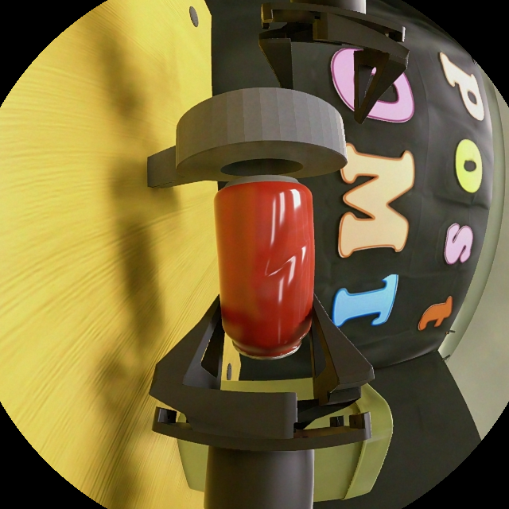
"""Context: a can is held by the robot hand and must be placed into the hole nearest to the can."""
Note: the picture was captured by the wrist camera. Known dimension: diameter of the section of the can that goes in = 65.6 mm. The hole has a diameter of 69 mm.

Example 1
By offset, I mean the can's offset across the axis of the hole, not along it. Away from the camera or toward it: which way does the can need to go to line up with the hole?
away

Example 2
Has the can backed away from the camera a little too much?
No

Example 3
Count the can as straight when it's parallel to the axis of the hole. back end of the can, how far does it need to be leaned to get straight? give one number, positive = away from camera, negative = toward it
+4°
